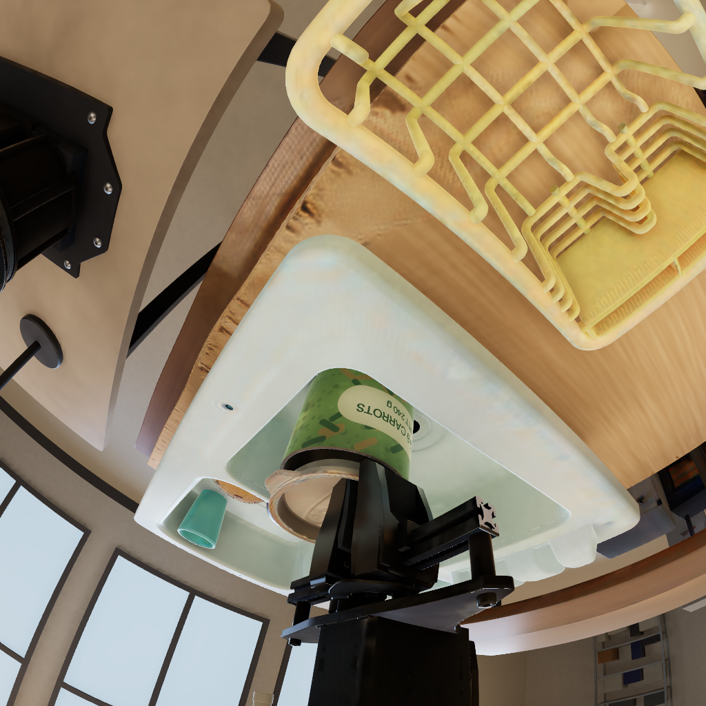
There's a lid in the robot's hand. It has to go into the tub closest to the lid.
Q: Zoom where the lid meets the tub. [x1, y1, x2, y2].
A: [230, 360, 480, 610]
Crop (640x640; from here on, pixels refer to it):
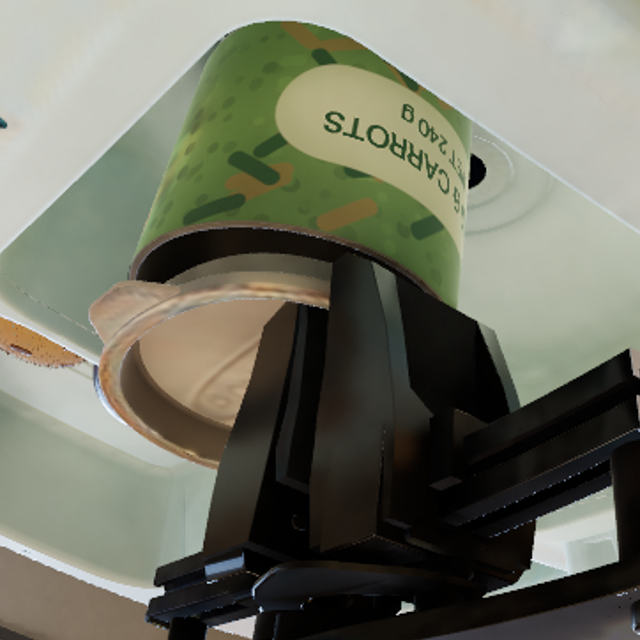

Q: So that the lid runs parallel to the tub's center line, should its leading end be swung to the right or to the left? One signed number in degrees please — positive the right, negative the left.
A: 5

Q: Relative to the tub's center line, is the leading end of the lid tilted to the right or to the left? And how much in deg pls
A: left, 5°

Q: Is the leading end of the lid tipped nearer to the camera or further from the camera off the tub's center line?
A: further
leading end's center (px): [277, 354]
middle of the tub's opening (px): [287, 322]
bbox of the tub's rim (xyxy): [137, 228, 444, 395]
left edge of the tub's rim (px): [134, 285]
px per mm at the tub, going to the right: 5.4
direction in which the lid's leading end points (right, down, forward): [0.07, -0.52, 0.85]
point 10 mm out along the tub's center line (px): [277, 368]
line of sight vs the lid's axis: 55°
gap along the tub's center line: 7.1 mm
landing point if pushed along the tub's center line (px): [285, 322]
